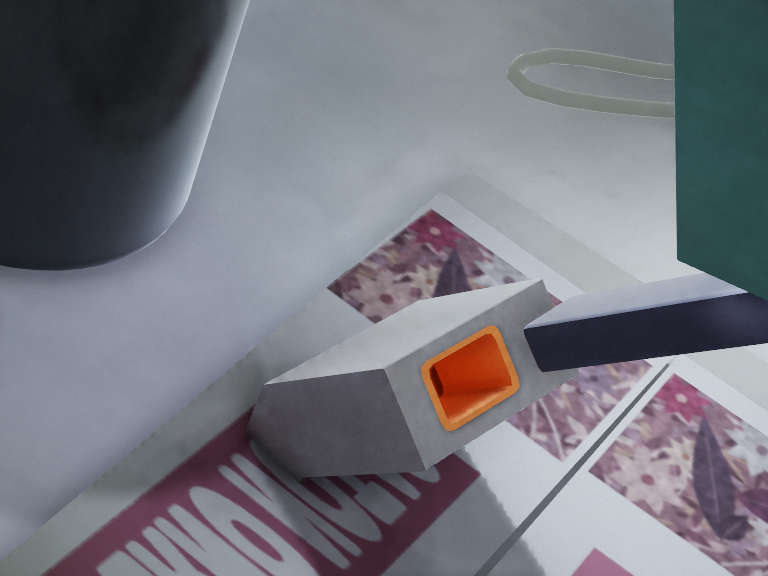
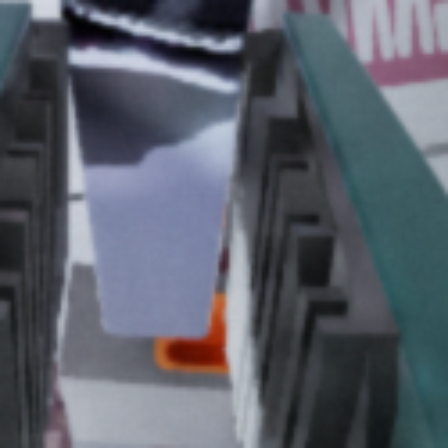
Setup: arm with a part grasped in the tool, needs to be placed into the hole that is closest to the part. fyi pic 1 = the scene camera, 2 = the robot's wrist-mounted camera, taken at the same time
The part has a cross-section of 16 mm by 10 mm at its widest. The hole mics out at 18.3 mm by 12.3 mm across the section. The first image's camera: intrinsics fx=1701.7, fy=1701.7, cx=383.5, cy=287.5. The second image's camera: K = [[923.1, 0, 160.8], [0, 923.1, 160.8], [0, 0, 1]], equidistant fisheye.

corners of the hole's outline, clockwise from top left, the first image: [426, 368], [491, 330], [514, 386], [450, 425]
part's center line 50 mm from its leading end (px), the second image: [157, 132]
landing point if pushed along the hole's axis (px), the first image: [503, 341]
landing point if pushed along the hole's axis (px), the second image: [156, 344]
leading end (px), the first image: [556, 334]
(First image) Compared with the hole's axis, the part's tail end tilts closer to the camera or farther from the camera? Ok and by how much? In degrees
farther, 1 degree
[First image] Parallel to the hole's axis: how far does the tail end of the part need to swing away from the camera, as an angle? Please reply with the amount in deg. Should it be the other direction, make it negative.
-1
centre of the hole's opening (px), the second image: [220, 332]
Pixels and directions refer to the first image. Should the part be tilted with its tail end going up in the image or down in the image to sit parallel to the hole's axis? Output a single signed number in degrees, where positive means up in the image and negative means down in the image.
0
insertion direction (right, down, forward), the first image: [-0.57, 0.12, 0.81]
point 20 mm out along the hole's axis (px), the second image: [230, 286]
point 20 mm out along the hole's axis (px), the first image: [536, 369]
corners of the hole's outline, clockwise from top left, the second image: [169, 295], [274, 303], [273, 370], [164, 362]
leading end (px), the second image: [157, 308]
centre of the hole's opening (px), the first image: [471, 377]
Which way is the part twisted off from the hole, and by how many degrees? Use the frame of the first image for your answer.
Counterclockwise, 2°
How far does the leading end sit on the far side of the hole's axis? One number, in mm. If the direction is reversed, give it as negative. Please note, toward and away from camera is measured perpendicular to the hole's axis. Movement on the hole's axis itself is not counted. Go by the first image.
9.4
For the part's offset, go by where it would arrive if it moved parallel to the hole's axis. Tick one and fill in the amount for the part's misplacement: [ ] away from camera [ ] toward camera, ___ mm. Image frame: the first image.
Away from camera, 9.4 mm
